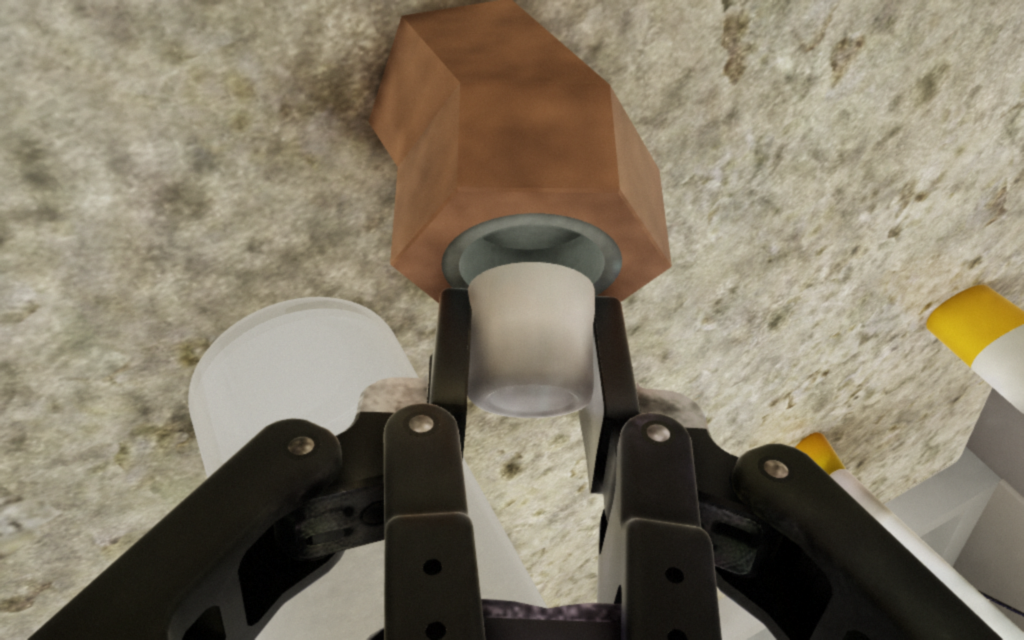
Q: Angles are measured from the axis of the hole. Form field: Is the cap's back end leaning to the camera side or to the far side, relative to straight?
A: The back end leans 5° to the far side.
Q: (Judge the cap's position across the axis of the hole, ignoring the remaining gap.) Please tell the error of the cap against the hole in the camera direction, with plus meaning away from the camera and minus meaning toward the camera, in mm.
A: +4.9 mm
